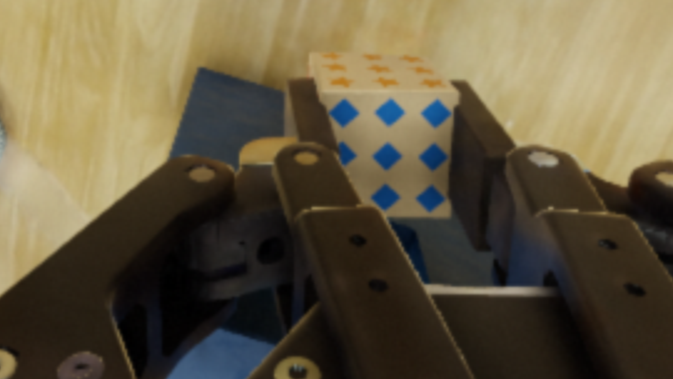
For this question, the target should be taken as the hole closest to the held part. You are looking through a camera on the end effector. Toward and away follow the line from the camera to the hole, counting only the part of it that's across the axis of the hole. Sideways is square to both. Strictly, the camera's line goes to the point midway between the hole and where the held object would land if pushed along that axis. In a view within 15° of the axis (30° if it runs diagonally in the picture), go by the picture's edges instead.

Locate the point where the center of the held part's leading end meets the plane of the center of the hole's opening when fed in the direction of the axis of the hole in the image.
(350, 237)

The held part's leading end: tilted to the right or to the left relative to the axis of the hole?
Right

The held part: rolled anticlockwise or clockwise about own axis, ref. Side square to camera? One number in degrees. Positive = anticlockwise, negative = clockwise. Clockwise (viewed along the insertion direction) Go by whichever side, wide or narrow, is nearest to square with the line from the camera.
12

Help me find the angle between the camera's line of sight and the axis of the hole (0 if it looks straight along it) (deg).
56

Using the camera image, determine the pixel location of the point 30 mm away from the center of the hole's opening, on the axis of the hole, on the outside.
(406, 148)

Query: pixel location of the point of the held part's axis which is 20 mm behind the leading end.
(377, 112)

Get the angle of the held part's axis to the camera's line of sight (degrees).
65

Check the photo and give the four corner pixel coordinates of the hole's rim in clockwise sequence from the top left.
(298, 193), (416, 228), (438, 317), (298, 275)

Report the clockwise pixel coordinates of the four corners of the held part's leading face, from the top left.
(303, 162), (417, 166), (450, 223), (315, 217)

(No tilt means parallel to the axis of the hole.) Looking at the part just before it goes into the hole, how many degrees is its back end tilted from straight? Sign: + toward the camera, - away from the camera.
-3°

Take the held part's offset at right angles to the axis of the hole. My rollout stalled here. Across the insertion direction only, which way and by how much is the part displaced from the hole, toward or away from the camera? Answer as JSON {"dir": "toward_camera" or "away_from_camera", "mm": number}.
{"dir": "away_from_camera", "mm": 2.6}

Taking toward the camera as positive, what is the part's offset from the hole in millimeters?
-2.6 mm

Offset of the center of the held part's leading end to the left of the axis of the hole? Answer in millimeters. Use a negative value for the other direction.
3.8

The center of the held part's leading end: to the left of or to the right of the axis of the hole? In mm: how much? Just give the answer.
3.8 mm left

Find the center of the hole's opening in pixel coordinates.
(362, 250)
